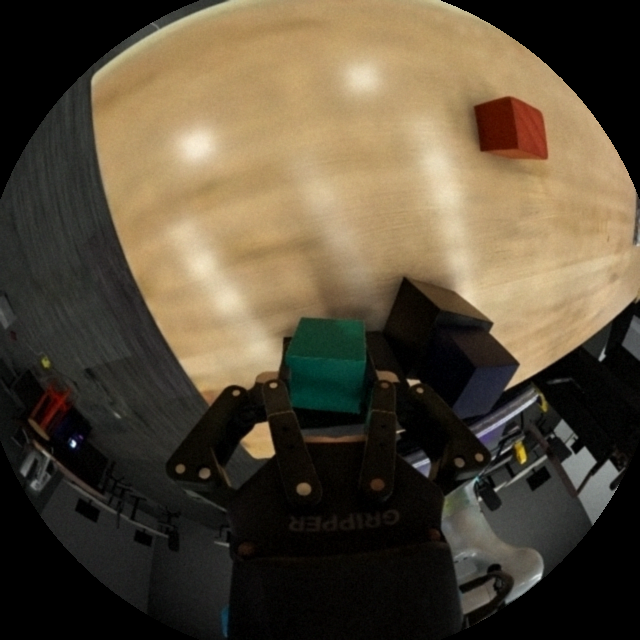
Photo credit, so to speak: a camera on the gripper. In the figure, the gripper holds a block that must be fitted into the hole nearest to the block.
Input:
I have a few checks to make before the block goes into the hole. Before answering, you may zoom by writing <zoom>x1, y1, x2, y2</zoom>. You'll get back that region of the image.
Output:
<zoom>200, 260, 440, 500</zoom>
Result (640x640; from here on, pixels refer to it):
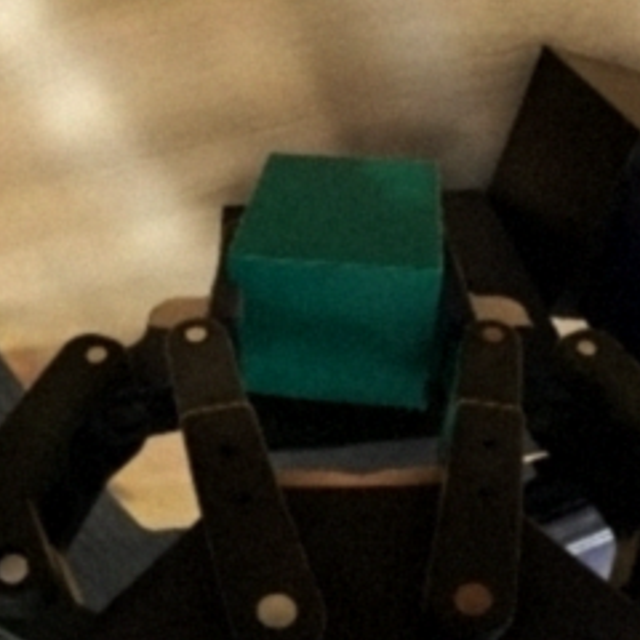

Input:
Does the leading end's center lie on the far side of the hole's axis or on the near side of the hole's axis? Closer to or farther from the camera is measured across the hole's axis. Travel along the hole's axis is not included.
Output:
near side

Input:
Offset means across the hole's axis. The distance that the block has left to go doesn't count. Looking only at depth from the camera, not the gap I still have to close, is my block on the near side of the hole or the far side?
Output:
It's on the near side.

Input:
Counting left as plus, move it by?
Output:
-19.5 mm

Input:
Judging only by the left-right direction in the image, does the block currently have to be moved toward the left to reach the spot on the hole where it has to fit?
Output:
No

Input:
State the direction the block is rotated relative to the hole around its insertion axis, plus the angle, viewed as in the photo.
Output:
clockwise, 13°

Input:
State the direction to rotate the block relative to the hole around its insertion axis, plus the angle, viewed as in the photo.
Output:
counterclockwise, 13°

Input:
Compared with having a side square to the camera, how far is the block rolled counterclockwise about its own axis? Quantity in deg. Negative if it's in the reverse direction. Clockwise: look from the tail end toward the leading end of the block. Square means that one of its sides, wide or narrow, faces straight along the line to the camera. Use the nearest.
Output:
-5

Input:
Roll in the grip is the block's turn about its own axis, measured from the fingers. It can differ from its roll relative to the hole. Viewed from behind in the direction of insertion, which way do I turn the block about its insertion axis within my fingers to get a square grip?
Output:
Anticlockwise

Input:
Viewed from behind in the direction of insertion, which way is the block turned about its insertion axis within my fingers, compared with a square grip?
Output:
Clockwise
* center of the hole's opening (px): (414, 340)
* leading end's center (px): (343, 342)
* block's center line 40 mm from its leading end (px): (345, 223)
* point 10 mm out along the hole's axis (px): (417, 315)
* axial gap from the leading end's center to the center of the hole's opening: 1.7 mm
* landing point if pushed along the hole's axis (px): (343, 346)
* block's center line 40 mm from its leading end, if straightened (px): (343, 224)
